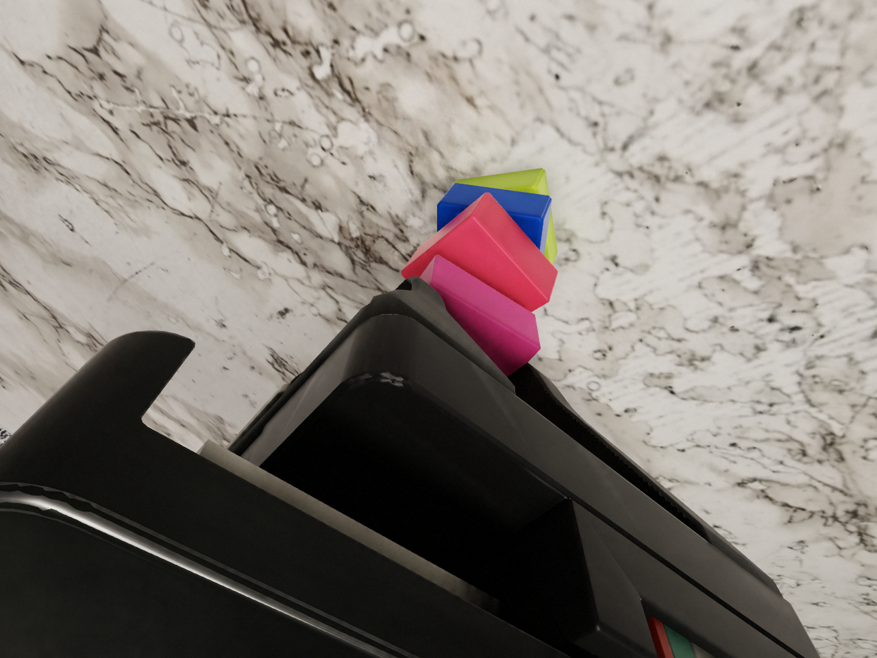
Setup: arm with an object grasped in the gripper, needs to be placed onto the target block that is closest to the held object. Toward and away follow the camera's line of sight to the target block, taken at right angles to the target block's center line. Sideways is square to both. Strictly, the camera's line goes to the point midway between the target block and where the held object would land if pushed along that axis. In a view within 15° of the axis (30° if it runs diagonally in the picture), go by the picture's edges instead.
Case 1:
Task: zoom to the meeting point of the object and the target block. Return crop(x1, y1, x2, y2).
crop(320, 190, 570, 440)
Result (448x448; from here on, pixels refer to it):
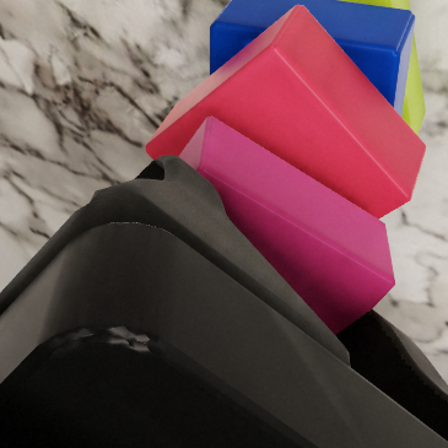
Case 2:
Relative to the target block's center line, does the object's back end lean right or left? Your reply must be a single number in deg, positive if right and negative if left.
12.7
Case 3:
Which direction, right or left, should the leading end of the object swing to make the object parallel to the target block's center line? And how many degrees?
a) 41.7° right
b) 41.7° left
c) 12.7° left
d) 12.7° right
d
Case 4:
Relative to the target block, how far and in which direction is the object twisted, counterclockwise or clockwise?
It's twisted 11.8° counterclockwise.
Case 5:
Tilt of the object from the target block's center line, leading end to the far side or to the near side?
Far side
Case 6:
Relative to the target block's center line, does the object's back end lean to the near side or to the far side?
Near side
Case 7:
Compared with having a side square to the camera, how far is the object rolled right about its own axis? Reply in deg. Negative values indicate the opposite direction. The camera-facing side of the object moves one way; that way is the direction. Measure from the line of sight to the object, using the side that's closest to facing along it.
30.8
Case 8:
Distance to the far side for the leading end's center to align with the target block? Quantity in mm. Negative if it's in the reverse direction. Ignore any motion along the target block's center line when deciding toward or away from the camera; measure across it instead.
-4.9
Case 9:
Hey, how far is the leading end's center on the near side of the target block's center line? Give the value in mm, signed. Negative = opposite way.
-4.9
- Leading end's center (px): (239, 245)
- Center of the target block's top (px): (272, 174)
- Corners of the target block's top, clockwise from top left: (139, 149), (273, 41), (415, 201), (271, 285)
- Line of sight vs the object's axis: 33.4°
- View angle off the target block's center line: 36.1°
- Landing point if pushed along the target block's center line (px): (263, 199)
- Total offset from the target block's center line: 4.9 mm
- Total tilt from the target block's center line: 15.9°
